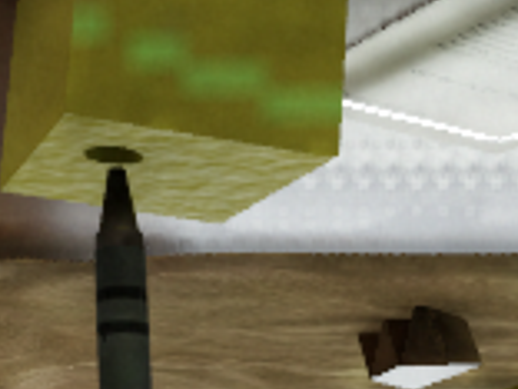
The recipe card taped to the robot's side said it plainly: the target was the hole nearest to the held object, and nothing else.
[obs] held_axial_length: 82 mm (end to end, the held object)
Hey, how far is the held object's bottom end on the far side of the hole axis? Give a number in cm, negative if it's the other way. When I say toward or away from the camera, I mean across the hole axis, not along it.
-0.17
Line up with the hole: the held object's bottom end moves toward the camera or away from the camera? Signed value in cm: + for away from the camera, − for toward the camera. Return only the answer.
+0.17
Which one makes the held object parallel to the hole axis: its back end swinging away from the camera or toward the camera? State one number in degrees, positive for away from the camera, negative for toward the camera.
+8
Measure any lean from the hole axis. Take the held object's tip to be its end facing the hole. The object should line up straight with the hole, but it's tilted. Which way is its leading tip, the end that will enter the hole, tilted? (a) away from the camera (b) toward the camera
a
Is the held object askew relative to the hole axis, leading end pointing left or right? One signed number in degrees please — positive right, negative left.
-6
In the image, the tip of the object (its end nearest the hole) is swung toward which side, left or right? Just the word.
left
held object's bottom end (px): (116, 166)
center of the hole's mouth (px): (113, 155)
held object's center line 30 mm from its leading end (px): (123, 343)
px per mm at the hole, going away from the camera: 2.0
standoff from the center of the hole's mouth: 0.24 cm
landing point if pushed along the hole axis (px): (117, 152)
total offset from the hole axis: 0.18 cm
